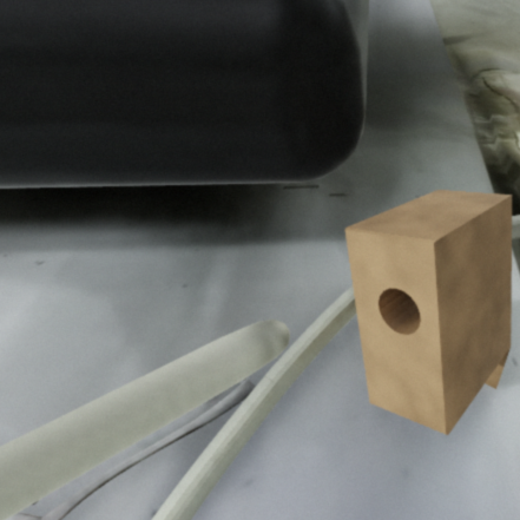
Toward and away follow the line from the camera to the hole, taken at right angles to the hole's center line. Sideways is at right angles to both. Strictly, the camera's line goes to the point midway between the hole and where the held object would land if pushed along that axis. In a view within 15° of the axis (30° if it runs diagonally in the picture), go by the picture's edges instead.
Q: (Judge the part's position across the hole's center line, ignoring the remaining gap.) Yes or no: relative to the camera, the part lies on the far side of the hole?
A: Yes

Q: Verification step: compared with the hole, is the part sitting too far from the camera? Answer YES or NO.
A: YES

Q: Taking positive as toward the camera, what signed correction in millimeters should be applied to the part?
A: +2 mm

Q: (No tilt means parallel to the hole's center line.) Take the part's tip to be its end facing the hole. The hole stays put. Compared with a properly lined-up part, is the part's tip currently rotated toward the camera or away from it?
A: The tip is rotated 8° toward the camera.

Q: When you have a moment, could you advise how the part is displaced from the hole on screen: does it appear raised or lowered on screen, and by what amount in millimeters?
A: Raised, 9 mm
